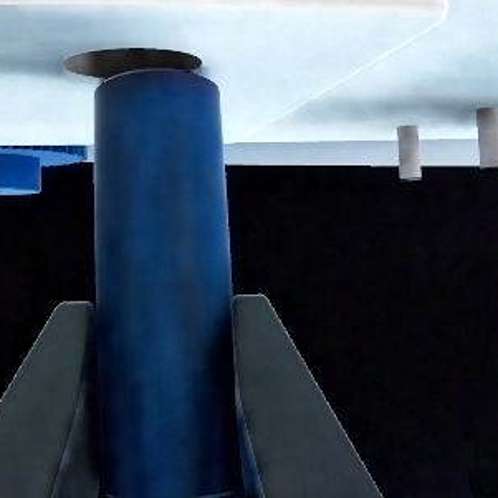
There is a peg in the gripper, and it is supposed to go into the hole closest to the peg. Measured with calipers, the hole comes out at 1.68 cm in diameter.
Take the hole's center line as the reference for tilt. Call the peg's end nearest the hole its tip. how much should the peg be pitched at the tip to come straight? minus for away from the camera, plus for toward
+11°
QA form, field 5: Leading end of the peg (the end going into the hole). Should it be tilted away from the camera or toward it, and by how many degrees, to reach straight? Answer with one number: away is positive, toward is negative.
-11°
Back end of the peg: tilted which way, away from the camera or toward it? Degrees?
Toward the camera, 11°
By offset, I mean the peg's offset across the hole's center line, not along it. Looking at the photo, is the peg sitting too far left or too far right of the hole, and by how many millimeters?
Too far right, 3.0 mm
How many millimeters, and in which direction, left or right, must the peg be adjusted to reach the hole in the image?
3.0 mm, left
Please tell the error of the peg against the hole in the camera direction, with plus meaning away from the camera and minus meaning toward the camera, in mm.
+5.0 mm
